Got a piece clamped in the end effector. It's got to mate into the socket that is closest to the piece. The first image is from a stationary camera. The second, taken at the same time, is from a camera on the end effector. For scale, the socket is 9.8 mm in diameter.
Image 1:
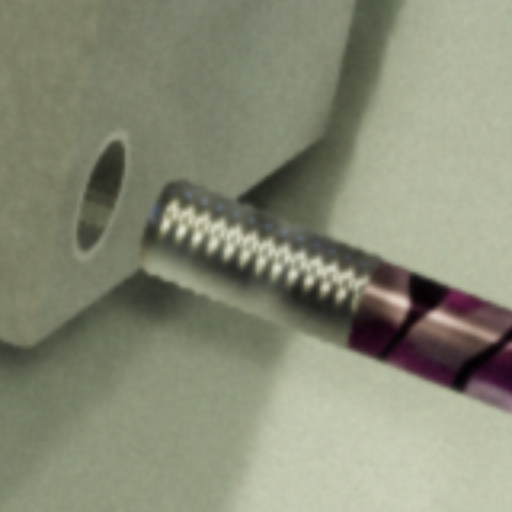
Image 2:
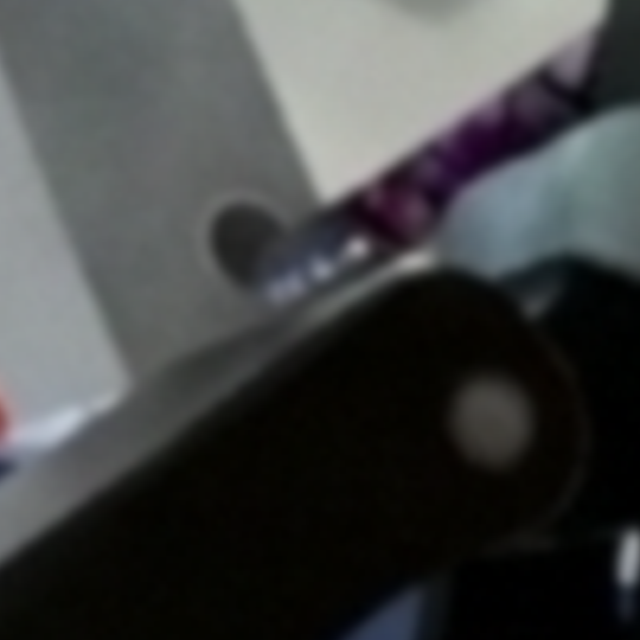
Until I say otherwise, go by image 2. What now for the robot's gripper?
Tilt the piece's rear end 5° down in the image and 6° toward the camera, pivoting on its leading end. Move the piece 4.9 mm up in the image and 1.4 mm away from the camera. Then slide it straight in.
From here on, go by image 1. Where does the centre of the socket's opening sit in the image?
(101, 195)
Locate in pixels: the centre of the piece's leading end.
(154, 222)
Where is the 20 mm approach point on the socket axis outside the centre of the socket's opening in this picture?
(322, 266)
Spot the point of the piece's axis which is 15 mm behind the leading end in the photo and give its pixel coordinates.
(323, 288)
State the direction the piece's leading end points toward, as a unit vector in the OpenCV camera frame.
[-0.91, -0.36, 0.20]
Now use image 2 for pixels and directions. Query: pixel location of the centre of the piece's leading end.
(288, 279)
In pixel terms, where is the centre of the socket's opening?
(250, 245)
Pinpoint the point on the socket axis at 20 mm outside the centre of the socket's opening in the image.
(334, 205)
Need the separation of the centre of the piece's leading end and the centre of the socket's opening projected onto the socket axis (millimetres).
6.6 mm
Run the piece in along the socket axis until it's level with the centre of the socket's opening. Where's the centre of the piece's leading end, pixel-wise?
(262, 290)
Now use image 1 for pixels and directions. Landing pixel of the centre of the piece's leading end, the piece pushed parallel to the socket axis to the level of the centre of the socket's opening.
(81, 198)
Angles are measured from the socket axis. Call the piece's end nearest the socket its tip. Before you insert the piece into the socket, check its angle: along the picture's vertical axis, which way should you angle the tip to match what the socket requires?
Down
